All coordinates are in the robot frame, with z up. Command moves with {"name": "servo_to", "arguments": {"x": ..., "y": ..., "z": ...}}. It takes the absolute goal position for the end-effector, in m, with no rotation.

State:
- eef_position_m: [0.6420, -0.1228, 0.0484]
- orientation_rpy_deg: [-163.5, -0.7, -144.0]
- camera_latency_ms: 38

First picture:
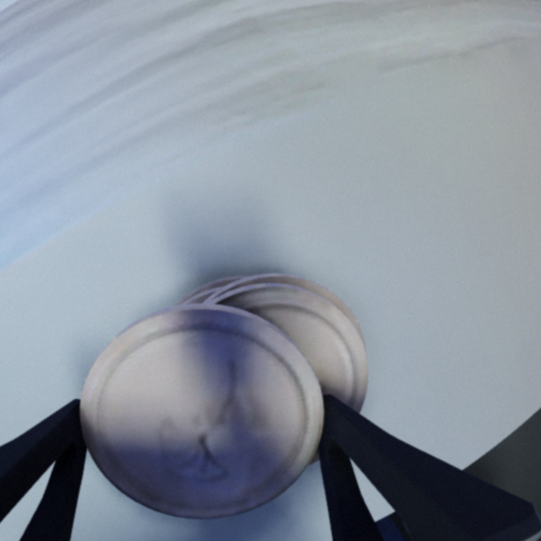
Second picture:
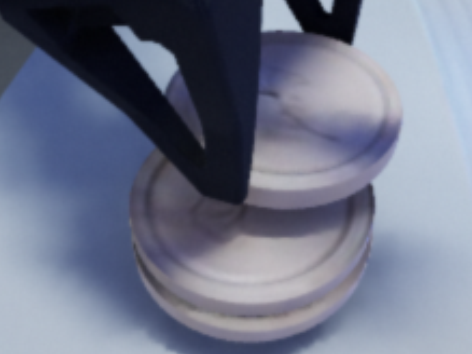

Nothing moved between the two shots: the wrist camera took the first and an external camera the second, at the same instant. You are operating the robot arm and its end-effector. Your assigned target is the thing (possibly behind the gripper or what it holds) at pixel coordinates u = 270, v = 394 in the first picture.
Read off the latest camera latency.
38 ms
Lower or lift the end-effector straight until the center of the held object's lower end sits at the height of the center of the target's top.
{"name": "servo_to", "arguments": {"x": 0.6420, "y": -0.1228, "z": 0.0376}}
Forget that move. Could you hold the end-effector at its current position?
{"name": "servo_to", "arguments": {"x": 0.6420, "y": -0.1228, "z": 0.0484}}
